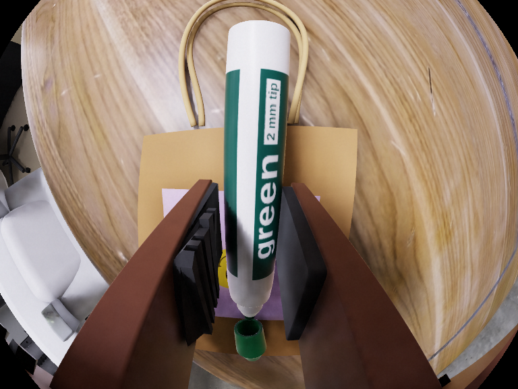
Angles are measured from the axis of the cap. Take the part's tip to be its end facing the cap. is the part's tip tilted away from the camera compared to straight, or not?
yes

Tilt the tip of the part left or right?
Right

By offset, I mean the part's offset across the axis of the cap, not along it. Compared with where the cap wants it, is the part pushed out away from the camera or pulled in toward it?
Pulled in

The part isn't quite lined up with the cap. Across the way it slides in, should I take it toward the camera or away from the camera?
away

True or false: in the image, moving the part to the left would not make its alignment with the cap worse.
True

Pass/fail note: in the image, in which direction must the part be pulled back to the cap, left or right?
Left

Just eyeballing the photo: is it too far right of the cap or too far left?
It's too far right.
